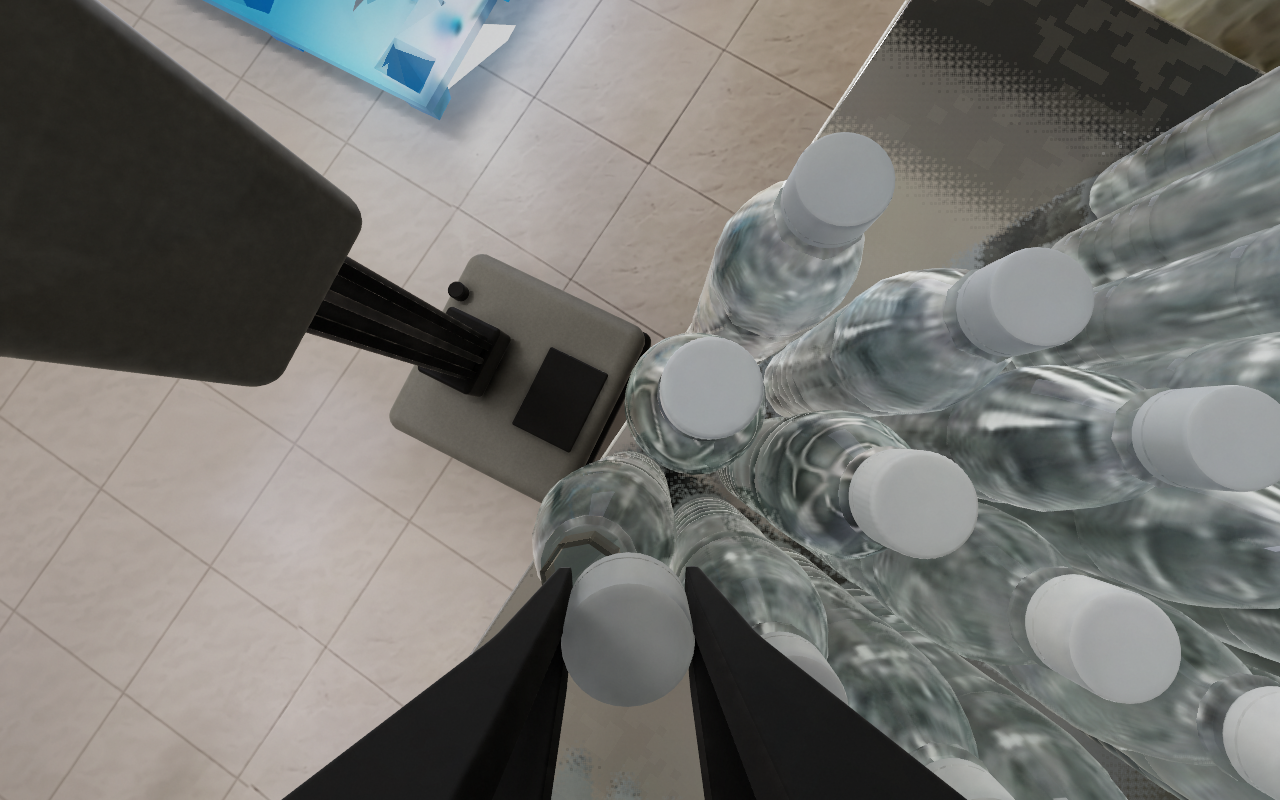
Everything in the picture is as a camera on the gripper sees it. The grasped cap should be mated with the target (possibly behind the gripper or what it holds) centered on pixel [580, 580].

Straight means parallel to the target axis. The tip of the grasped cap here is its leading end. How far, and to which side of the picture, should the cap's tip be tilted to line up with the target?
7° to the right
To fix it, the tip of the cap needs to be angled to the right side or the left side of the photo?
It needs to be angled to the right side.
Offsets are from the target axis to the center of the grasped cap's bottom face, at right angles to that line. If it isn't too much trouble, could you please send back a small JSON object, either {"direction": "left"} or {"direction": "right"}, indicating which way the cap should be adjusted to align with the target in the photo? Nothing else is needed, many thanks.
{"direction": "left"}
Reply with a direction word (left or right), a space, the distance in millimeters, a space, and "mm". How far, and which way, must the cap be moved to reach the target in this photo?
left 13.6 mm
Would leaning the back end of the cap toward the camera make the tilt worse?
No
